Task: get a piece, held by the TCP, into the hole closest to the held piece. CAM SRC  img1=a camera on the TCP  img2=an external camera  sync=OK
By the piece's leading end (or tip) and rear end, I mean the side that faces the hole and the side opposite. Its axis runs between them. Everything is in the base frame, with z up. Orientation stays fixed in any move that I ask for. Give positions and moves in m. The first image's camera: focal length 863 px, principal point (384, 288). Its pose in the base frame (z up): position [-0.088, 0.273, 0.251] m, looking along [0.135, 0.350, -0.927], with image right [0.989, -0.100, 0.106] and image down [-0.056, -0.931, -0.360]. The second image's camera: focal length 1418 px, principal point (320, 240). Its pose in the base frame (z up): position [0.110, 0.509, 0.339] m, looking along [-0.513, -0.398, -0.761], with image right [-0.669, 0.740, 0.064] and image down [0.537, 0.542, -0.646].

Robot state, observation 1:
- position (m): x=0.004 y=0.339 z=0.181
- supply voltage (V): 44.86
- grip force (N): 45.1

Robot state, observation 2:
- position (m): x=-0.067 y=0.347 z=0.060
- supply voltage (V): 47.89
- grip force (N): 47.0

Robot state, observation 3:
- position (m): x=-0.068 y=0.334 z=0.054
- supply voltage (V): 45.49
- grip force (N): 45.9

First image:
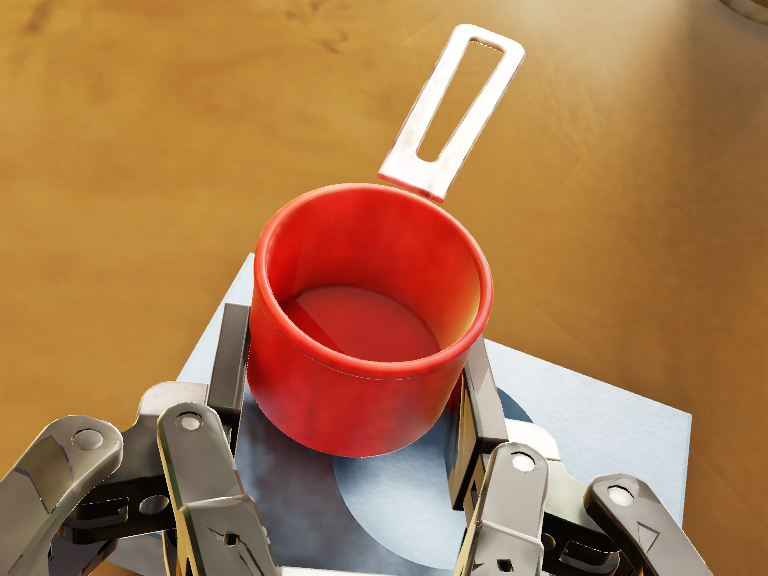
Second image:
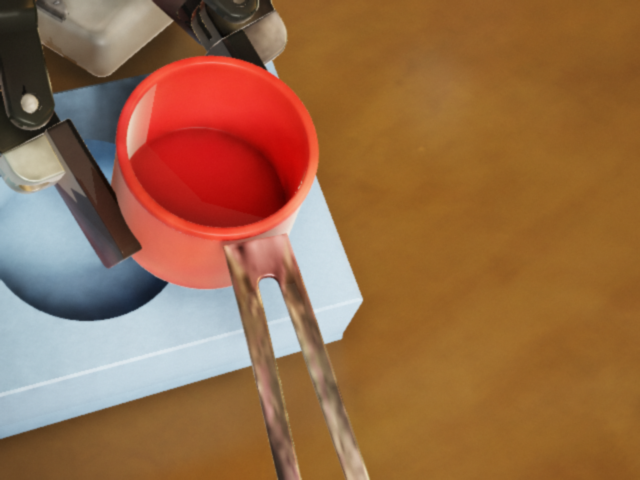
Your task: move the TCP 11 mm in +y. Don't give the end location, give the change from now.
x=0.000 y=0.011 z=0.000
